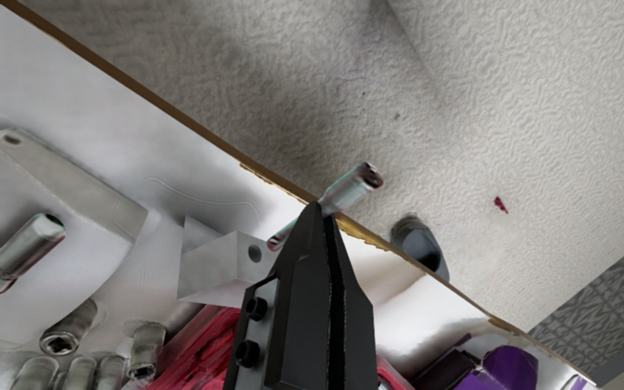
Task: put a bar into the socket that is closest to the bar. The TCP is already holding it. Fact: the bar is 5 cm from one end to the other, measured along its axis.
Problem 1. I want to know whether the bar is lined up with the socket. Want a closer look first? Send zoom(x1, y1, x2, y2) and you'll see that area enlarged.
zoom(220, 220, 320, 320)
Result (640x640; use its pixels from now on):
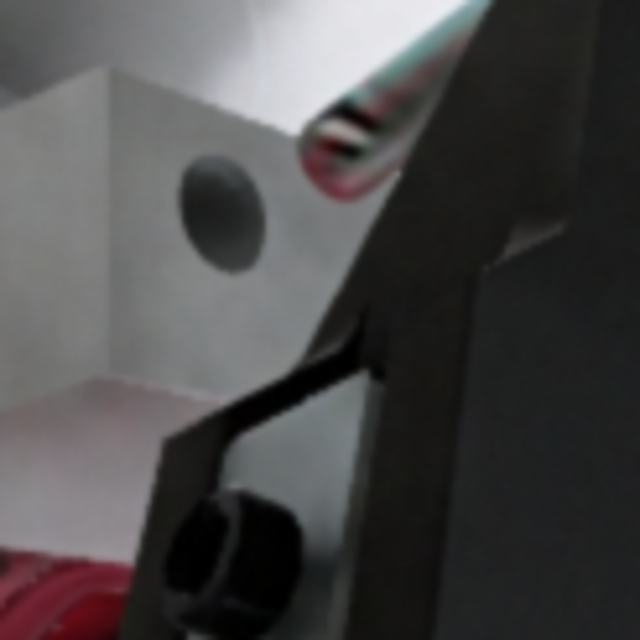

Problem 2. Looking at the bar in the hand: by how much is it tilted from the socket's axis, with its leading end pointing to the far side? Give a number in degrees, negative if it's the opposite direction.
1

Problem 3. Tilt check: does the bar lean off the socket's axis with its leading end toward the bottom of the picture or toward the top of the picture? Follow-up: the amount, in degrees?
down, 11°

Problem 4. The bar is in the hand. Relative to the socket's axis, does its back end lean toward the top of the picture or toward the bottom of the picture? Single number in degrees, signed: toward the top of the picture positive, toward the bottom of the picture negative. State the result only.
11

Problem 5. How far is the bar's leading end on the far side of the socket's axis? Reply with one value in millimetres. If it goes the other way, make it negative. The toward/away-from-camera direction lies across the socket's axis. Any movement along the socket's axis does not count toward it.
4
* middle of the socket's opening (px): (223,212)
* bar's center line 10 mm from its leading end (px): (442,83)
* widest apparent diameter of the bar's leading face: 95 px
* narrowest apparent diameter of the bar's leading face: 59 px
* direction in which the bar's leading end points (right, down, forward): [-0.72, 0.54, 0.44]
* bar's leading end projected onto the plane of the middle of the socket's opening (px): (258,193)
